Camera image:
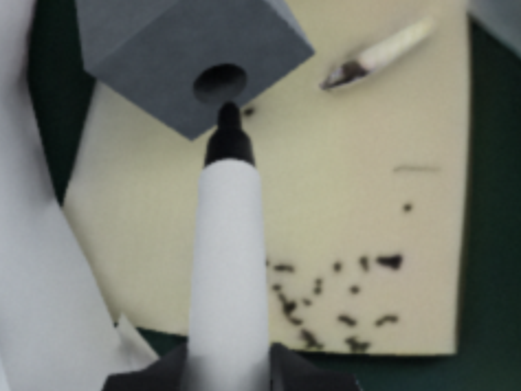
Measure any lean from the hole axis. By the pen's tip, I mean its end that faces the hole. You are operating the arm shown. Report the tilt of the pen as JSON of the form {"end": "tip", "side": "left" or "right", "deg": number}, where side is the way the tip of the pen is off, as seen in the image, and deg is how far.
{"end": "tip", "side": "right", "deg": 13}
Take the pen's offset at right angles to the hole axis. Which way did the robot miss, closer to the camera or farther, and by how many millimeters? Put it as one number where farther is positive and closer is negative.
-2 mm
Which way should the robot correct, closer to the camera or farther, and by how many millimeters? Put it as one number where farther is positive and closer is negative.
+2 mm
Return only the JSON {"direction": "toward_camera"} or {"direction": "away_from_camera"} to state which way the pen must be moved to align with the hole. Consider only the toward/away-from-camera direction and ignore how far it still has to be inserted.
{"direction": "away_from_camera"}
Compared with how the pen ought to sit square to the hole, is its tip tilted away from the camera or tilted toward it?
Away from the camera
